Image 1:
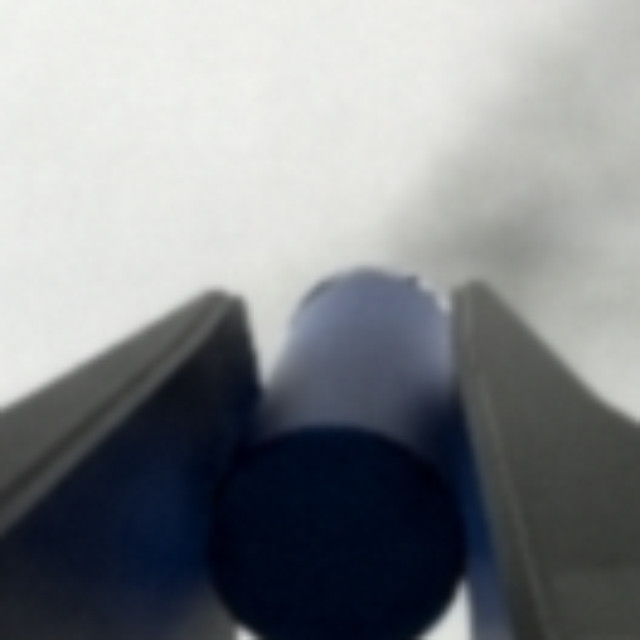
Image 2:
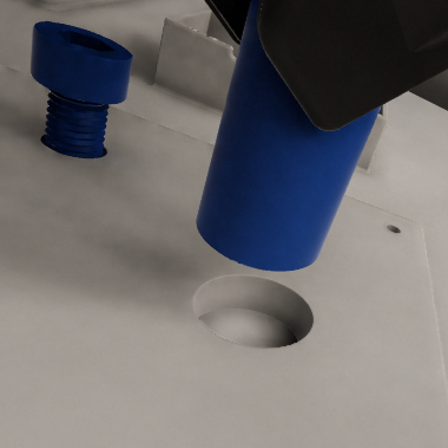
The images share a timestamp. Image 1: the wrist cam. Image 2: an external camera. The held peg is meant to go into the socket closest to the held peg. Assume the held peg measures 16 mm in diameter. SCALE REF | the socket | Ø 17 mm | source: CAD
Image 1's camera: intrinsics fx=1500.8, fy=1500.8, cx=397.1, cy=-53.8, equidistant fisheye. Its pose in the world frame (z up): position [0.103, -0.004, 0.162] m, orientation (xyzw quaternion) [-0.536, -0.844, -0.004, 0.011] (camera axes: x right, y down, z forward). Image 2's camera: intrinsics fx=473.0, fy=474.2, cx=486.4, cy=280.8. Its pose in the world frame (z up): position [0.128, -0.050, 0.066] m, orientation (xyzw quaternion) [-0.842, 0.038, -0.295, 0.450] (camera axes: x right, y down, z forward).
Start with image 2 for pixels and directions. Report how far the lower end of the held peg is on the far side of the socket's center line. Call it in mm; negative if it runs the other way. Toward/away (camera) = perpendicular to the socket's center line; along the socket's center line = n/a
-1.7
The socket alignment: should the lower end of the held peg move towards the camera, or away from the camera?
Away
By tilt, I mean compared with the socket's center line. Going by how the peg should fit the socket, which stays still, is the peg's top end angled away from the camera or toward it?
The top end is angled 3 degrees toward the camera.
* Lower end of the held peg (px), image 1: [374, 356]
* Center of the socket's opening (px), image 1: [373, 349]
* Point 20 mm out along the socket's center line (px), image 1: [375, 408]
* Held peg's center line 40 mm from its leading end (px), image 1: [344, 502]
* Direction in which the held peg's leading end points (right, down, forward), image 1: [0.03, 0.03, 1.00]
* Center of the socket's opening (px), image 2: [257, 308]
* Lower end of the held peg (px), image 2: [261, 236]
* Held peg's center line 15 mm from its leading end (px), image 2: [293, 142]
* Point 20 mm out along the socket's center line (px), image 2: [294, 199]
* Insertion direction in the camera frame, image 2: [-0.46, 0.78, 0.42]
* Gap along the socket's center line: 13.8 mm
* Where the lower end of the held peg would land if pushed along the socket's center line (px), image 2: [237, 310]
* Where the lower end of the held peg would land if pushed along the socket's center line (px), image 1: [373, 320]
